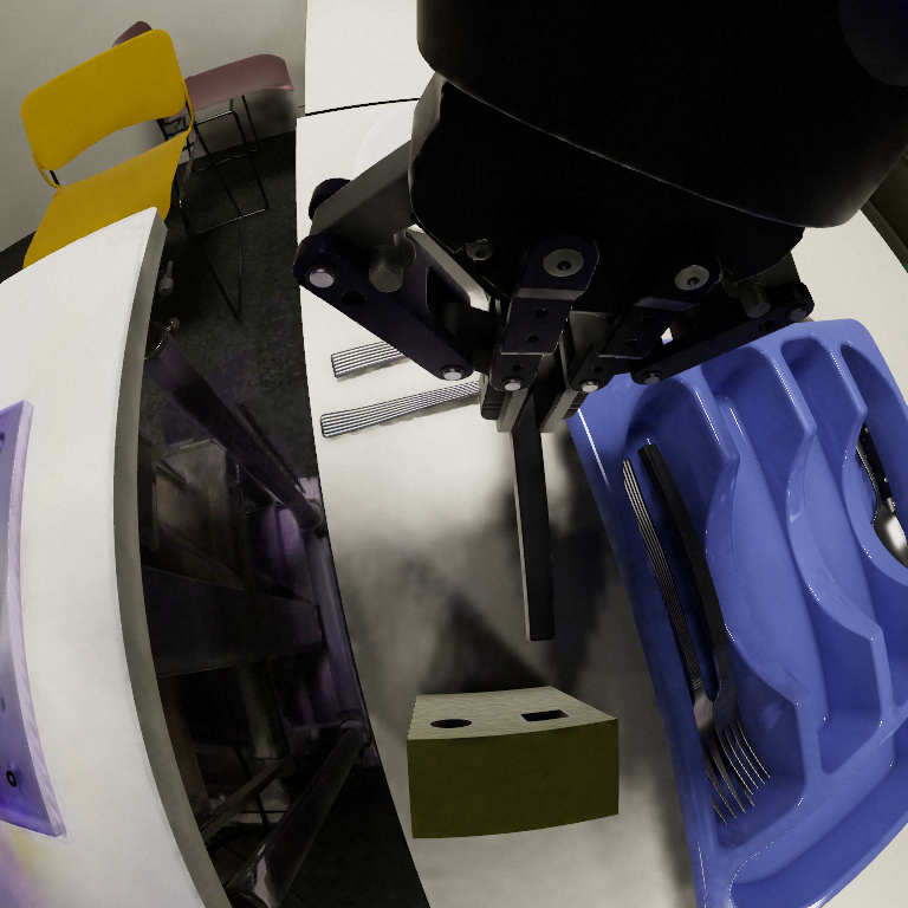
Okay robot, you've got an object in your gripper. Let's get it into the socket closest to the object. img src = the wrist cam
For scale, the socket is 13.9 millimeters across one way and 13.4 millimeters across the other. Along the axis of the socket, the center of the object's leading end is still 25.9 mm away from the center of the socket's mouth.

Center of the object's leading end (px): [540, 639]
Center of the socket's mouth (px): [544, 715]
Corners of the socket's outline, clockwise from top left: [519, 714], [559, 709], [570, 716], [527, 722]
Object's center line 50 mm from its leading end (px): [530, 498]
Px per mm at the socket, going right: 3.1
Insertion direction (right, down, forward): [0.04, 0.93, -0.36]
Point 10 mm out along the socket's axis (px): [543, 687]
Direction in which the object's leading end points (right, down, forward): [0.04, 0.94, -0.34]
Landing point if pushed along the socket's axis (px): [544, 712]

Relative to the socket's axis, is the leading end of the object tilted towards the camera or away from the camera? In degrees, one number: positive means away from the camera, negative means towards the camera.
+1

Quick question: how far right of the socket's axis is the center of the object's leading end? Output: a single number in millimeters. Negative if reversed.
-0.1

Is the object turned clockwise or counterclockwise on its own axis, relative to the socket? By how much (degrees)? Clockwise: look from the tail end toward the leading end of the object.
Clockwise, 2 degrees

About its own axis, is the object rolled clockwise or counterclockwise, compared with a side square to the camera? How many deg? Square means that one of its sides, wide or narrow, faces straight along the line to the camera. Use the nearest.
Counterclockwise, 11 degrees

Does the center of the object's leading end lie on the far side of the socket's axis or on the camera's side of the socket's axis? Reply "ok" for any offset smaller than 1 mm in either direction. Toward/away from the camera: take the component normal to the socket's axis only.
Far side

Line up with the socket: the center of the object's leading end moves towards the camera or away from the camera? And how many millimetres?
Towards, 4.8 mm
